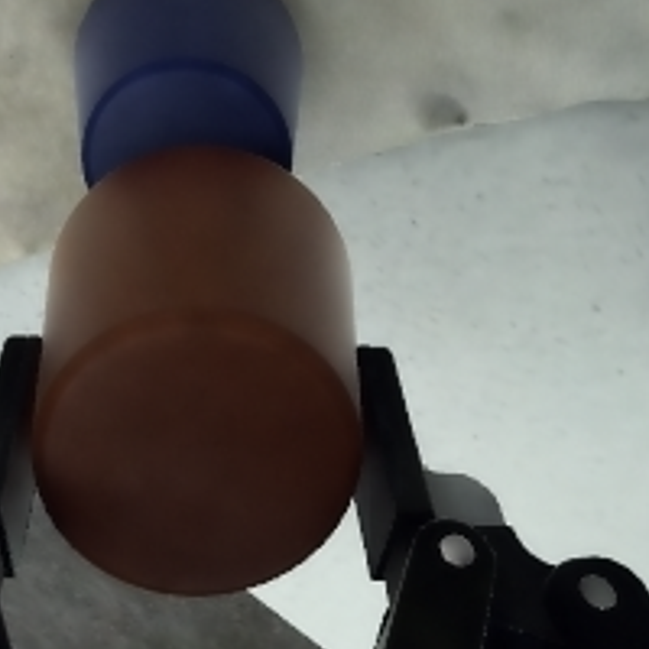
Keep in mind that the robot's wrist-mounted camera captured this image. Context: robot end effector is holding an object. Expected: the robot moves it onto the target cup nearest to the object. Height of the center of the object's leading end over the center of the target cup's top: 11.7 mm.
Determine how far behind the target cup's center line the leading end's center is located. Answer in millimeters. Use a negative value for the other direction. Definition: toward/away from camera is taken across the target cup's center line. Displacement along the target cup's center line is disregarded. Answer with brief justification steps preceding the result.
Leading end at (201, 294), target cup at (187, 165)
Gap along the axis ≈ 11.7 mm
Pushed straight on, it lands at (201, 271)
Its miss has a component of 105.6 px away from the viewer
Scale that way ≈ 3.41 px/mm
Offset = 105.6 / 3.41 = 31.0 mm
So: 31.0

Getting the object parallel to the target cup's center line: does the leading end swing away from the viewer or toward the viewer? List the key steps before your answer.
If it were straight, the object would be seen about 32° from end-on
It's seen about 20° from end-on
Its tail end leans 32 - 20 = 12° toward the viewer, so its leading end points away from the viewer
So: Toward
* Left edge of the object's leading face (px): (50, 294)
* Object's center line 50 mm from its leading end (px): (200, 379)
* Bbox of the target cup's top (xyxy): [82, 64, 291, 255]
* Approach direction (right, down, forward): [-0.05, -0.52, 0.85]
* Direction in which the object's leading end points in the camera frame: [-0.04, -0.33, 0.94]
